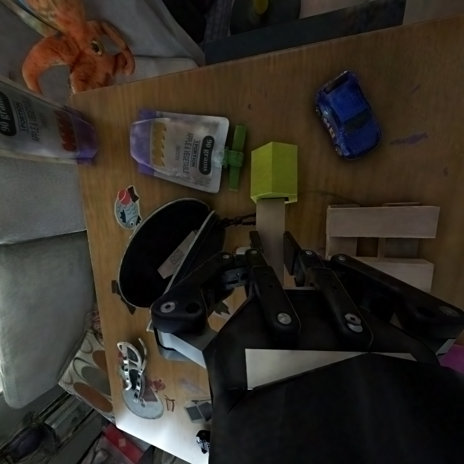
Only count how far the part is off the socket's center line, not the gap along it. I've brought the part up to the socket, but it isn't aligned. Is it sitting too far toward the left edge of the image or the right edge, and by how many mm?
The left edge, 3 mm
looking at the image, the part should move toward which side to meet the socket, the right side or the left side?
the right side
